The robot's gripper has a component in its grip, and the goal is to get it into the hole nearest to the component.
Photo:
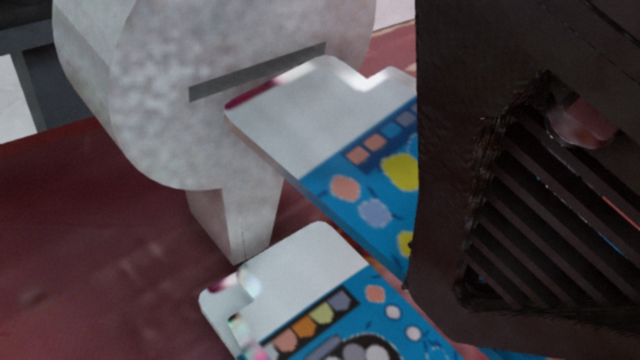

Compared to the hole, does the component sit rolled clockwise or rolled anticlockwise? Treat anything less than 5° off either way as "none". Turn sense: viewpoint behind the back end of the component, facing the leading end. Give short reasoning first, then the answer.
Across its leading end, its midline runs from x=219, y=109 to x=322, y=56
Matched to the hole, that would run from x=219, y=111 to x=322, y=54
So it's rolled about 2° clockwise
Answer: none
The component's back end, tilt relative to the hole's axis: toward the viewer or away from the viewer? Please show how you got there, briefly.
If it were straight, the component would be seen about 51° from end-on
It's seen about 62° from end-on
Its back end leans 62 - 51 = 11° away from the viewer, so its leading end points toward the viewer
Answer: Away
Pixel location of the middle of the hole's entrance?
x=262, y=69
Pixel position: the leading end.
x=275, y=80
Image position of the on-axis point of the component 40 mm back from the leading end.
x=387, y=170
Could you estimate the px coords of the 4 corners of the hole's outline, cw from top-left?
x=188, y=87, x=326, y=40, x=324, y=55, x=189, y=102
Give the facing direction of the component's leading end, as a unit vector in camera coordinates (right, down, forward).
[-0.73, -0.62, 0.29]
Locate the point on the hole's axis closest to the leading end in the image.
x=275, y=81
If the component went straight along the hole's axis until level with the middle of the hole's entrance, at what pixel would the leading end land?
x=262, y=69
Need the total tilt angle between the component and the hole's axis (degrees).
12°
